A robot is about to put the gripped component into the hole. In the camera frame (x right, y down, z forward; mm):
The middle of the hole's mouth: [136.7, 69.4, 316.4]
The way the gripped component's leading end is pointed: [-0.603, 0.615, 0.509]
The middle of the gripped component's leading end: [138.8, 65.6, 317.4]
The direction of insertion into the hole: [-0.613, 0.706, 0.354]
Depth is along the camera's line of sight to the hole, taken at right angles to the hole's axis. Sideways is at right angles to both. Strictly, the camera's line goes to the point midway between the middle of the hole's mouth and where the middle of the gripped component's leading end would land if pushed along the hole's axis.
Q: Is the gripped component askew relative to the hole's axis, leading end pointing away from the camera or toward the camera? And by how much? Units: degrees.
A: away, 7.7 degrees
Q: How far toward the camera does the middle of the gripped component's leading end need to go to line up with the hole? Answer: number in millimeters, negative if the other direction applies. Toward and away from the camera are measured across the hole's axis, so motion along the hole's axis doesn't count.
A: +1.8
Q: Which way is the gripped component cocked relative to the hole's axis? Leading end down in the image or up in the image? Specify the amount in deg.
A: up, 6.9 degrees
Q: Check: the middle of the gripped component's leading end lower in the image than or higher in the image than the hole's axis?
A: higher
